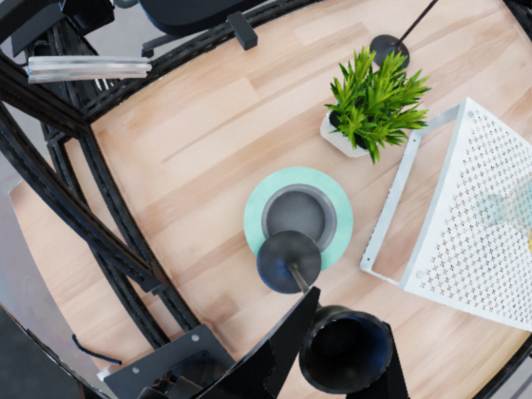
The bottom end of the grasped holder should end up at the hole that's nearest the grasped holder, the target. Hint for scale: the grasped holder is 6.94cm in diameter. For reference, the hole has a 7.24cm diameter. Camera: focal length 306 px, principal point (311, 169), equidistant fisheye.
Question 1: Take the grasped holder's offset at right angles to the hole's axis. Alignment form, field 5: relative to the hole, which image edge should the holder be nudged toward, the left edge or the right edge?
Right edge
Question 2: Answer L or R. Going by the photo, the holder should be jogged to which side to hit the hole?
R
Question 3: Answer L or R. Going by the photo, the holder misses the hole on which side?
L
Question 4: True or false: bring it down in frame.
False
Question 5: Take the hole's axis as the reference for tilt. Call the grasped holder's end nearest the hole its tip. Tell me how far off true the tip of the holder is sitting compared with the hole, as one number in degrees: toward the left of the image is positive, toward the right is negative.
-2°
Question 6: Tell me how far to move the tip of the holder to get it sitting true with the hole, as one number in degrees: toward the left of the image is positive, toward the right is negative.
2°
